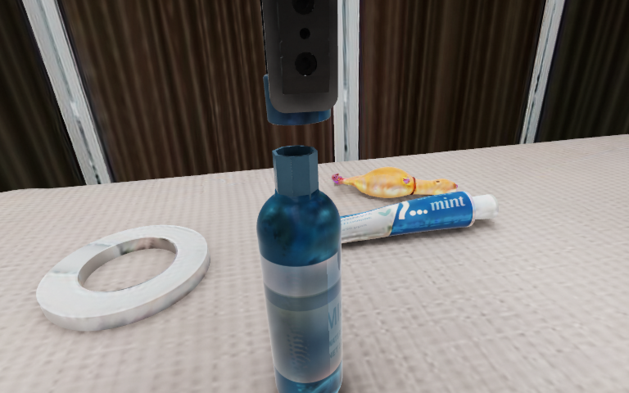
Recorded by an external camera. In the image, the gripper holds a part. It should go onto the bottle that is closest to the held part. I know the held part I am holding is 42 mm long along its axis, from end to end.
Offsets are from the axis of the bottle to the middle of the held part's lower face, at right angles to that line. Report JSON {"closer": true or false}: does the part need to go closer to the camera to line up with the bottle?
{"closer": false}
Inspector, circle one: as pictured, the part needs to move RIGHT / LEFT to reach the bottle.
Left
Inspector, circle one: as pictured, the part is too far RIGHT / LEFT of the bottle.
Right
